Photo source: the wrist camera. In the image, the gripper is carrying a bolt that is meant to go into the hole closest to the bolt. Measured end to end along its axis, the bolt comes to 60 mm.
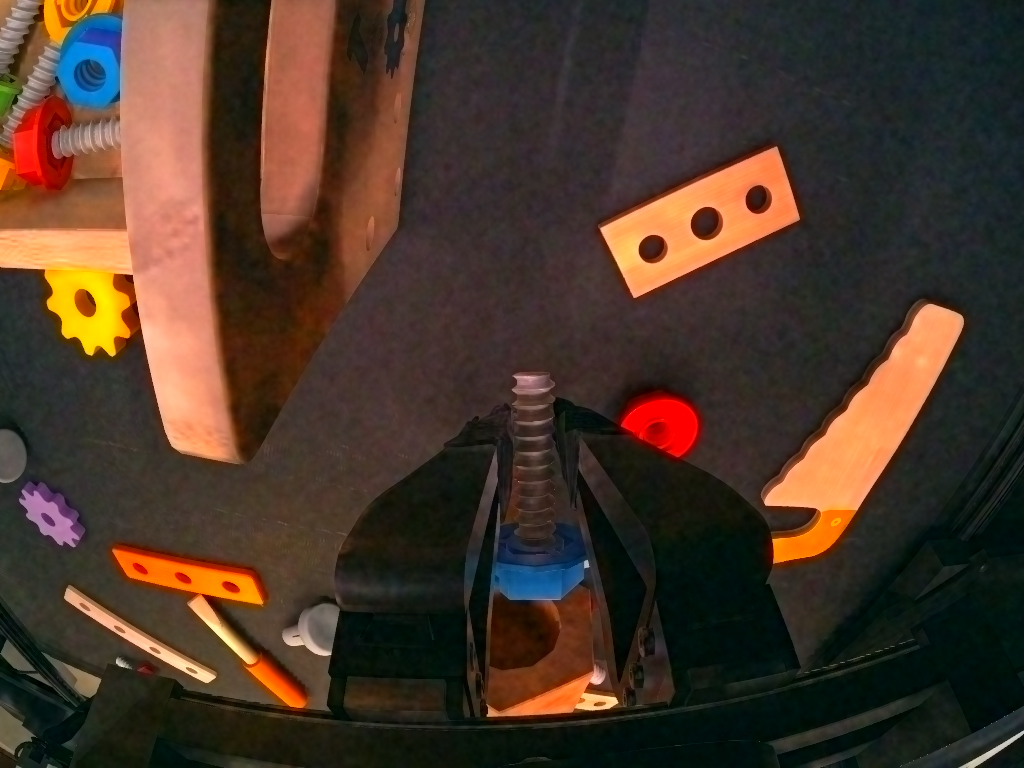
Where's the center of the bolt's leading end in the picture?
[535, 581]

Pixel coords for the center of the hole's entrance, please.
[505, 621]

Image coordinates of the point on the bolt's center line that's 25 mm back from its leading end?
[534, 500]

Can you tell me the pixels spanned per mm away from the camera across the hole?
2.6

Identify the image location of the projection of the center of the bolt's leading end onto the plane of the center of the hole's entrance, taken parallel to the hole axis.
[525, 619]

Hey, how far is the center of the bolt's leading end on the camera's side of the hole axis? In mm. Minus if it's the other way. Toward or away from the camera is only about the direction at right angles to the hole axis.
-2.4

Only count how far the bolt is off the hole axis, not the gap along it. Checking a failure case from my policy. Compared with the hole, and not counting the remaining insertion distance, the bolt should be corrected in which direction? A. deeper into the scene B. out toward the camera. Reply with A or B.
B

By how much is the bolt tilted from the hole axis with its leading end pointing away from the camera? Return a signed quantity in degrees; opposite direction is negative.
-26

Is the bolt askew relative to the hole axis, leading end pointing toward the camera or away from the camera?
Toward

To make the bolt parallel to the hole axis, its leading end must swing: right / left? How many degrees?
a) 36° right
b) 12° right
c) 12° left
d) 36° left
c

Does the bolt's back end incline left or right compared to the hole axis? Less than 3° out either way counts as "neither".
Left
